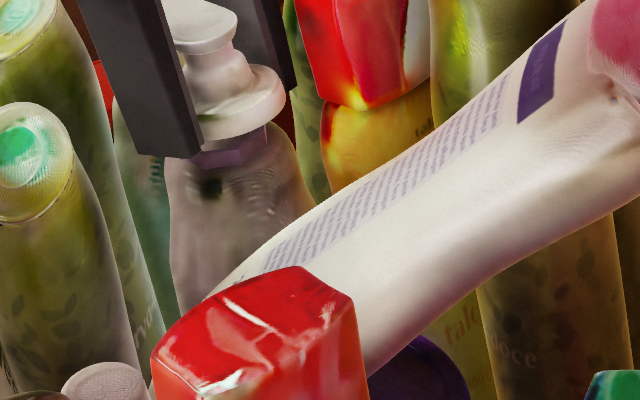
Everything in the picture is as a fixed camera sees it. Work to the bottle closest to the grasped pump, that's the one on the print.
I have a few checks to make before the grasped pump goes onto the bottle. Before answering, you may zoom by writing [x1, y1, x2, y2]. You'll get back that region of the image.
[110, 0, 340, 230]
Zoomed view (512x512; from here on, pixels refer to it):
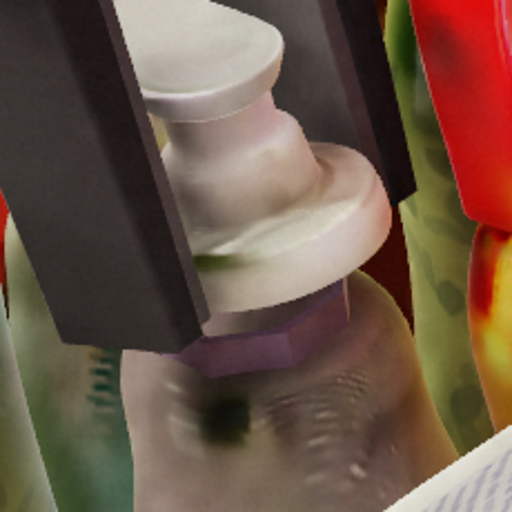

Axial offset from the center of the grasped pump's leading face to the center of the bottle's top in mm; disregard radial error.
6.6 mm

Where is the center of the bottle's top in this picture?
(244, 283)

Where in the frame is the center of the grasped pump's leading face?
(271, 251)

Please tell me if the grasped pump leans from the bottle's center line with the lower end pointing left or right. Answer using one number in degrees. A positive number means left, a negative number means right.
-5.6

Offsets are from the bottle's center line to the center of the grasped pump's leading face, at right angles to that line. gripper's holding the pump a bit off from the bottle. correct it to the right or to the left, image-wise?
to the left

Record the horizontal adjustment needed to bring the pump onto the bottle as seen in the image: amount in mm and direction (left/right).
4.0 mm left

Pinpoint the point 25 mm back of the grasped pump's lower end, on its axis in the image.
(214, 71)

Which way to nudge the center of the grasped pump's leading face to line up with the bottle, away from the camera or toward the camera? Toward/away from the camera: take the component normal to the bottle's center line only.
Away

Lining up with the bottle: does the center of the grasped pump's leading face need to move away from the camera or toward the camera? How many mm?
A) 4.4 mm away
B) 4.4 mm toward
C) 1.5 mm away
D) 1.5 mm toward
A

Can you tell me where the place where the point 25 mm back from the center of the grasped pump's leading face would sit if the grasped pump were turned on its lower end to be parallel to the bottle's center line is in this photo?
(236, 76)

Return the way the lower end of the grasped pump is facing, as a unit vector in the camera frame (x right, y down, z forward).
[0.24, 0.84, 0.49]

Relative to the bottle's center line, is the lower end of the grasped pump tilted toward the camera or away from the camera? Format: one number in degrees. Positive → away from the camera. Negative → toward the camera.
-6.4

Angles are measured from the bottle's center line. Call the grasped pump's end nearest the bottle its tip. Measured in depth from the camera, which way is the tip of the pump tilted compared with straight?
Toward the camera
